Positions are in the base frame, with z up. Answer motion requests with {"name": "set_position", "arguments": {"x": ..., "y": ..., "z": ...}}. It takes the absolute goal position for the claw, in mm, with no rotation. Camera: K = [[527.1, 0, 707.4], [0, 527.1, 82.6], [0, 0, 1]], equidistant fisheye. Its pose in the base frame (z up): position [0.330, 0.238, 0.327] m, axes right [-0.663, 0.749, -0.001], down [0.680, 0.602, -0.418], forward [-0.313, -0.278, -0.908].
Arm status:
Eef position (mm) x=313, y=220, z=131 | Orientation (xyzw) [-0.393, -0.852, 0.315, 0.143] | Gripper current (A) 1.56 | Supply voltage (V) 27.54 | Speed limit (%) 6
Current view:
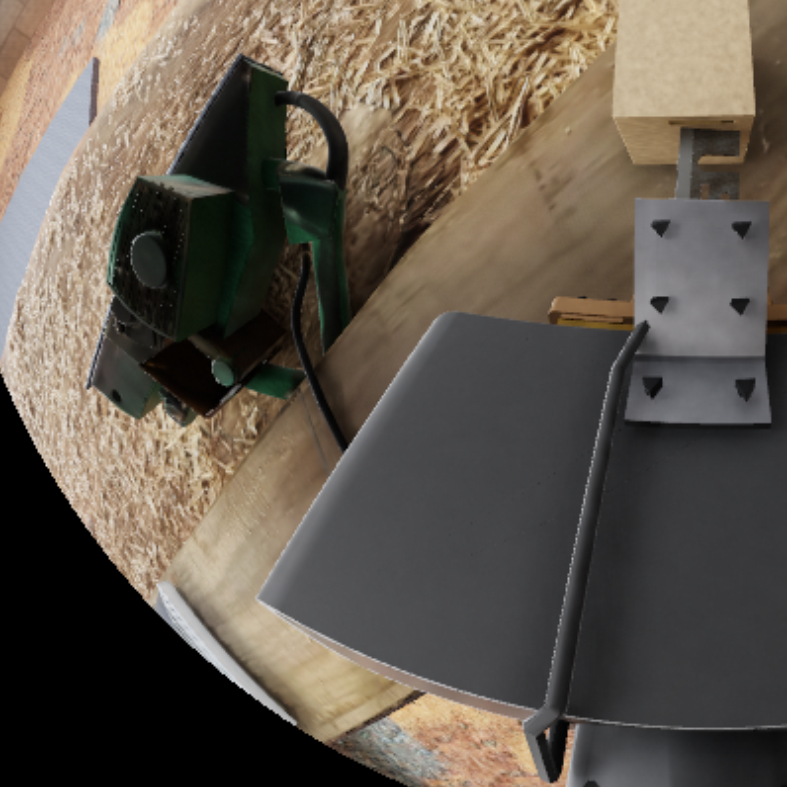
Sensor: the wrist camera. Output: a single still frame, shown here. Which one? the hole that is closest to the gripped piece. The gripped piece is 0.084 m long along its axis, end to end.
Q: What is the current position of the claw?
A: x=313, y=220, z=131
